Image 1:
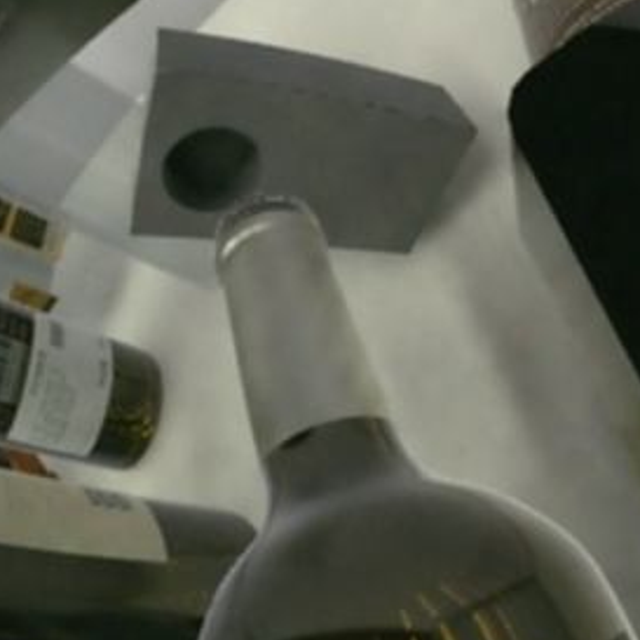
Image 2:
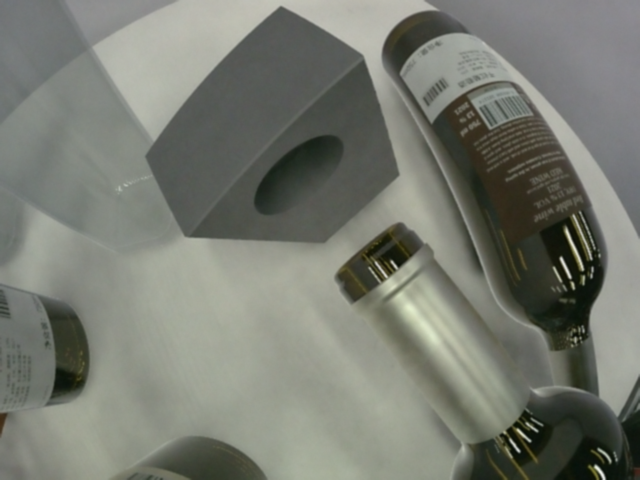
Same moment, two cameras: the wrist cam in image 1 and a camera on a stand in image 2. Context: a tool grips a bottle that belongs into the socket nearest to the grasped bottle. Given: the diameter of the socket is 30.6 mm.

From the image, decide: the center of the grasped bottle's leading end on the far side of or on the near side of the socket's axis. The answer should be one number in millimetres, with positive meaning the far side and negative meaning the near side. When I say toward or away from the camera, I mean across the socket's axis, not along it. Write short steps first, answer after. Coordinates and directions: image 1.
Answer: Image 1: leading end at x=263, y=230, socket at x=212, y=171
Image 2: leading end at x=366, y=248, socket at x=301, y=177
Let g be the gap along the axis, d the offset away from image 1's camera, and s the offset to the right in image 1
s ≈ 11.1 mm
In image 1 it looks 18.1 mm out along the axis: 0.57 g + 0.82 d - 0.05 s = 18.1
In image 2 it looks 28.1 mm out along the axis: 0.9 g + 0.22 d + 0.37 s = 28.1
Solving: g = 25.4 mm, d = 5.1 mm
Answer: 5.1
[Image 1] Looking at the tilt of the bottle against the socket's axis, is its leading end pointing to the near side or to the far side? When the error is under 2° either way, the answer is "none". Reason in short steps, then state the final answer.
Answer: If it were straight, the bottle would be seen about 42° from end-on
It's seen about 42° from end-on
Its tail end leans 42 - 42 = 0°
Answer: none
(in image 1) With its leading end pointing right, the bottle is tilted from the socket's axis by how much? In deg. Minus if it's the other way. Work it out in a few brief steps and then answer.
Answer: Leading end at x=263, y=230
50 mm back along its center line: x=308, y=382
If it were straight, that would be at x=305, y=382
The difference has a component of 3.3 px right
At about 4.61 px/mm, that's 3.3 / 4.61 = 0.7 mm
Its tail end leans asin(0.7 / 50) = 1° that way, so its leading end points left
Answer: -1
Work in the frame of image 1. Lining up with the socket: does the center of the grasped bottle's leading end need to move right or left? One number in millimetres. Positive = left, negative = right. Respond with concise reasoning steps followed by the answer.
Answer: Leading end at x=263, y=230, socket at x=212, y=171
Gap along the axis ≈ 25.3 mm
Pushed straight in, it lands at x=250, y=177
Its miss has a component of 36.8 px right
Scale that way ≈ 3.32 px/mm
Offset = 36.8 / 3.32 = 11.1 mm
Answer: 11.1
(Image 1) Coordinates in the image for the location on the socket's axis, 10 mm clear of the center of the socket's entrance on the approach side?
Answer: x=215, y=191
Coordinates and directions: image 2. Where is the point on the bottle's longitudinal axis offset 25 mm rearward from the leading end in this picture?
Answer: x=419, y=314
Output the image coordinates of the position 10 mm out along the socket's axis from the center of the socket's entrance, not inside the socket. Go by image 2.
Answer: x=323, y=203
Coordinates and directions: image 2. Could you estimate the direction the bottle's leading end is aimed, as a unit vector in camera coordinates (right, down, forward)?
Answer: [-0.61, -0.76, 0.21]
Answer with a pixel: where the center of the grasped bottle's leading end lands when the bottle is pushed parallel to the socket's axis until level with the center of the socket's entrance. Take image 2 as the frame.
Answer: x=315, y=187
